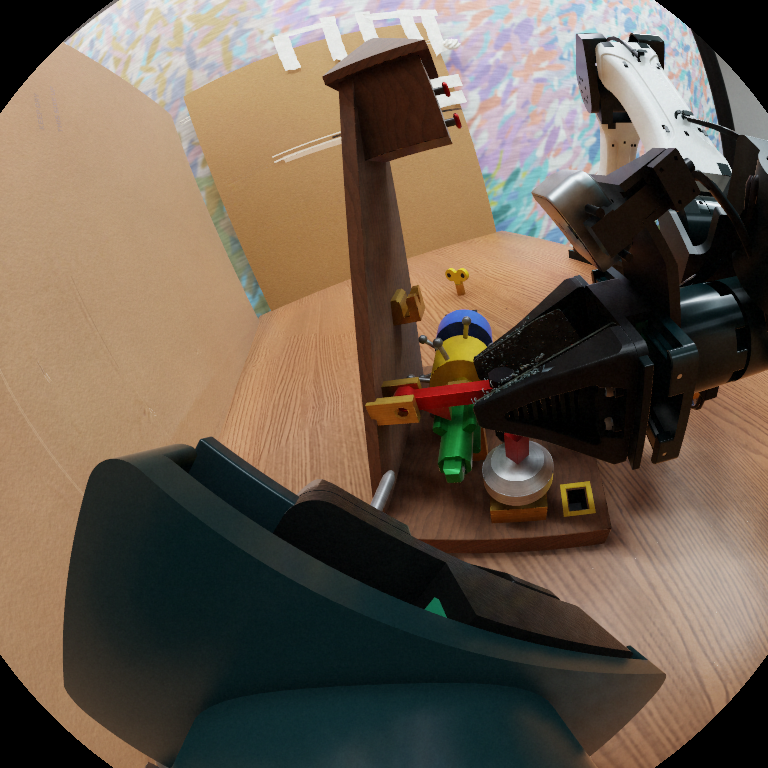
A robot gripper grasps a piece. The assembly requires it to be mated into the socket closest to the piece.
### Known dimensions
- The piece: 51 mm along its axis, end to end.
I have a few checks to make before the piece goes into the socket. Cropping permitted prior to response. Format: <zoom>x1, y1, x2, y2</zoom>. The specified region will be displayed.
<zoom>300, 390, 460, 550</zoom>
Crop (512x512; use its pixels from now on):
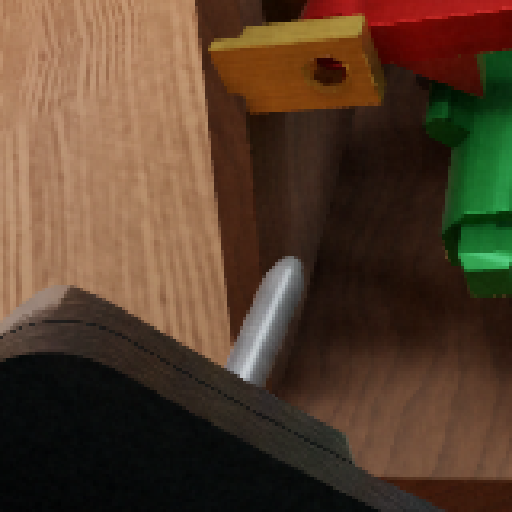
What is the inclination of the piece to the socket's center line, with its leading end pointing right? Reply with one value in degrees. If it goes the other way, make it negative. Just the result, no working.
5.8
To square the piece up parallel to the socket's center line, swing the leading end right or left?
Left
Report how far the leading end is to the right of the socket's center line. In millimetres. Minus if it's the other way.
3
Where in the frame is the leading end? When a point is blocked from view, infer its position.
(292, 261)
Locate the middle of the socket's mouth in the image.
(326, 75)
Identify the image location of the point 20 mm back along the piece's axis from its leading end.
(246, 370)
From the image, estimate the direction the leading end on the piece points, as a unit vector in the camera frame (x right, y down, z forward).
[0.33, -0.57, 0.75]
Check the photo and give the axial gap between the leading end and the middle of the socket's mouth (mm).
40 mm
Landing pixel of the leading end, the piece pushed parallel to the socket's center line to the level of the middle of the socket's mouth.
(341, 83)
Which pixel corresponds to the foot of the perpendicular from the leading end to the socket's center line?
(275, 252)
